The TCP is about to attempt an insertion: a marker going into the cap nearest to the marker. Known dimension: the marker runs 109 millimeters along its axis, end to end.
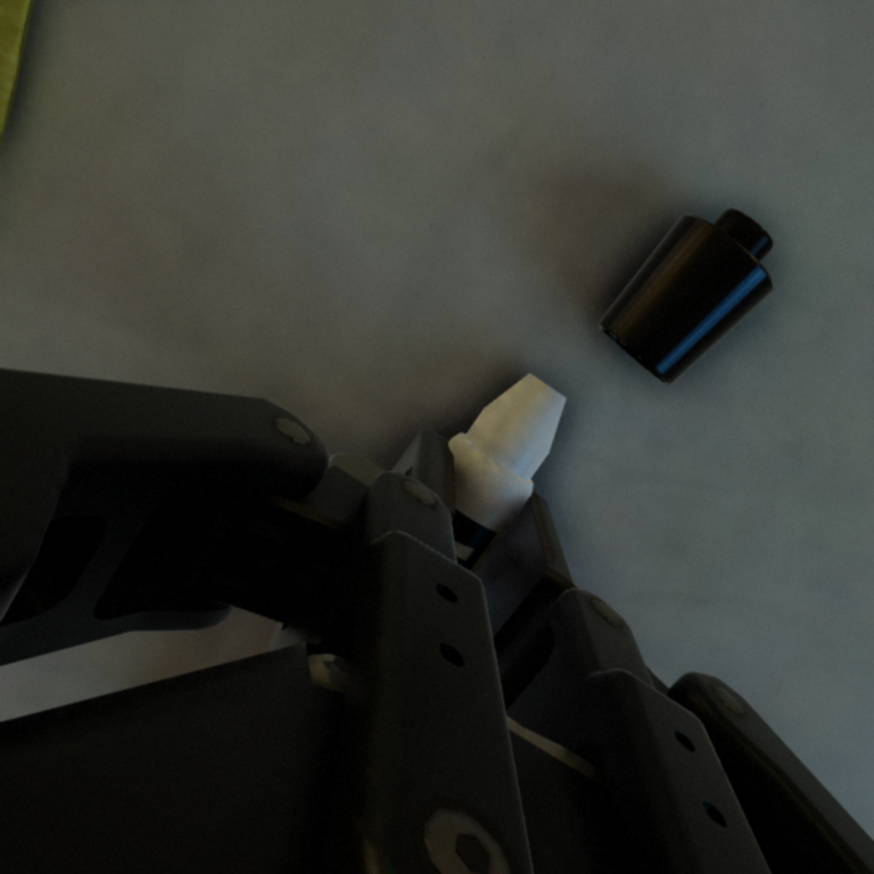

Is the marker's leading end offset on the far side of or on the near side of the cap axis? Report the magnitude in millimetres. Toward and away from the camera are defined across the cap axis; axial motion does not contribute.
Can't tell exactly from this view: probably between 0.0 mm and 13.0 mm to the far side. A closer look or another angle would help.
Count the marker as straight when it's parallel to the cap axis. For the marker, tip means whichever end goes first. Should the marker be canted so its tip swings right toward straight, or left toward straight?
Right
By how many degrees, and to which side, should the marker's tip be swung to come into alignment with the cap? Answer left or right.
7 degrees, right
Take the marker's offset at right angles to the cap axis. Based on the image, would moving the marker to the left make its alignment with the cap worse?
Yes
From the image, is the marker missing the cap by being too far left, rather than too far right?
Yes
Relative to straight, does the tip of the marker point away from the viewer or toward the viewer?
away
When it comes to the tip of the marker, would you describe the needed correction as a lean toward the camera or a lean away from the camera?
Toward
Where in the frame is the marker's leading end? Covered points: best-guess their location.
(548, 385)
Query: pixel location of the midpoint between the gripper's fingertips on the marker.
(454, 505)
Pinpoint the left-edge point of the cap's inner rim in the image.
(601, 327)
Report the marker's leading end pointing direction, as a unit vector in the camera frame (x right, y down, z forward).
[0.56, -0.82, -0.14]
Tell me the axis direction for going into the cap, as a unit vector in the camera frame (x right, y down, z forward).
[0.64, -0.74, -0.20]
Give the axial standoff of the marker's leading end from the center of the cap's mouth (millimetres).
13.7 mm
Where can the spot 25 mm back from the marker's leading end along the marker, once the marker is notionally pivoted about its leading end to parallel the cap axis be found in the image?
(458, 485)
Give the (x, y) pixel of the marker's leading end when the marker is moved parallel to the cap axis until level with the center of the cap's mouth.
(600, 327)
